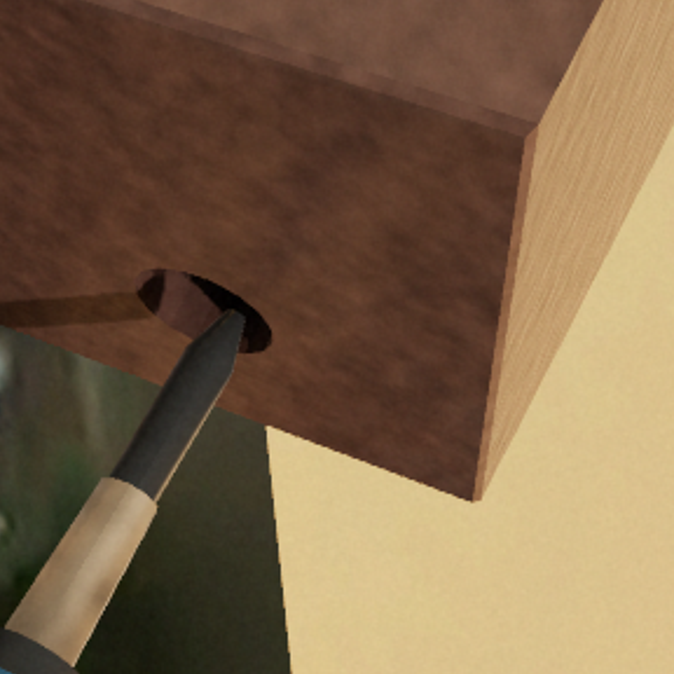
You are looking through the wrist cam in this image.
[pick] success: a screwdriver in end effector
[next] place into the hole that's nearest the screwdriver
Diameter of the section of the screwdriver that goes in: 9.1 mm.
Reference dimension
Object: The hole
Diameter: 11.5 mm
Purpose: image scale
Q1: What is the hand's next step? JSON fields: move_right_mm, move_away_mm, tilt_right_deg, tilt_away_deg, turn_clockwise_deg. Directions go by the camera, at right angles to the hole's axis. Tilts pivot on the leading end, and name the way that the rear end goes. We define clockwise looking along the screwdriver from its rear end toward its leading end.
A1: {"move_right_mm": -2.3, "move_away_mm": 6.2, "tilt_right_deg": 3, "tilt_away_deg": 1, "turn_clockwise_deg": 0}

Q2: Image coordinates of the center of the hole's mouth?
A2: [202, 311]

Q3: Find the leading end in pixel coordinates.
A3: [235, 315]

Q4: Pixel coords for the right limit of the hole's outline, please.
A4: [271, 345]

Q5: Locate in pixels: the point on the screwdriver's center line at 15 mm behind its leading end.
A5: [135, 484]

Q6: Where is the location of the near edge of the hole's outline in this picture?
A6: [217, 283]

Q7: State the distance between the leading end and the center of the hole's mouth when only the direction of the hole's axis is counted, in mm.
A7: 1.7

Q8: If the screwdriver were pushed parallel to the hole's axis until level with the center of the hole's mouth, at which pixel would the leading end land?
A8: [246, 296]

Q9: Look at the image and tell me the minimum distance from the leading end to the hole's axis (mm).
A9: 6.6
